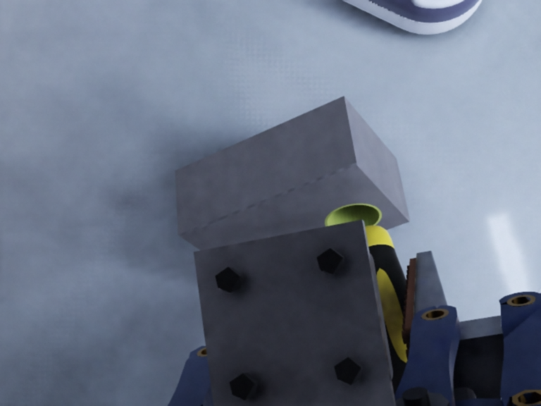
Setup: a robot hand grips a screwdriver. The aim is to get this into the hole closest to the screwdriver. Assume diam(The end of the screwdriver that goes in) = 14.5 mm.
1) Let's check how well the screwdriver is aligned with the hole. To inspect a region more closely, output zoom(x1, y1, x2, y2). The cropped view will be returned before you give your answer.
zoom(190, 110, 480, 400)
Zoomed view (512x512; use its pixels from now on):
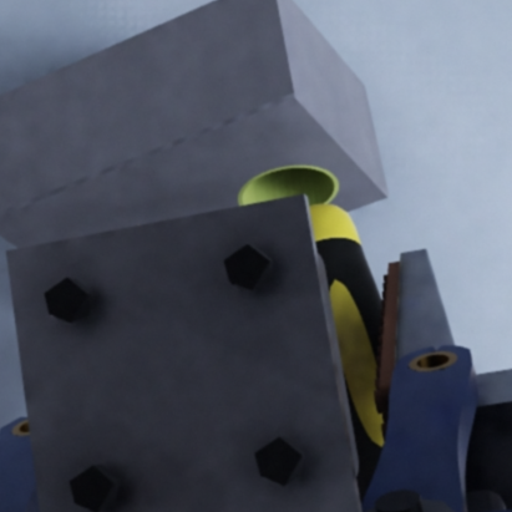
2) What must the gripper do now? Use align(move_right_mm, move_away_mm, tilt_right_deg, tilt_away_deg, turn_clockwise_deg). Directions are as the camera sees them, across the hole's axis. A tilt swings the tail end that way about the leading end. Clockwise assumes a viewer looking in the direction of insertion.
align(-3.8, 6.0, -4, 1, 0)
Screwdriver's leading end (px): [313, 215]
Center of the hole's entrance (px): [288, 193]
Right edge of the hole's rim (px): [334, 184]
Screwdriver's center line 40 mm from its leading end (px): [368, 414]
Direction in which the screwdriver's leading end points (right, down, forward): [-0.16, -0.81, 0.56]
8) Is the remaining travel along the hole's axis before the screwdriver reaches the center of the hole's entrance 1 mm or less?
No
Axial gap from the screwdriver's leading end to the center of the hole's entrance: 9.1 mm
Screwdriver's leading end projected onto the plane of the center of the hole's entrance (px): [305, 173]
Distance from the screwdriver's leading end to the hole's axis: 7.1 mm
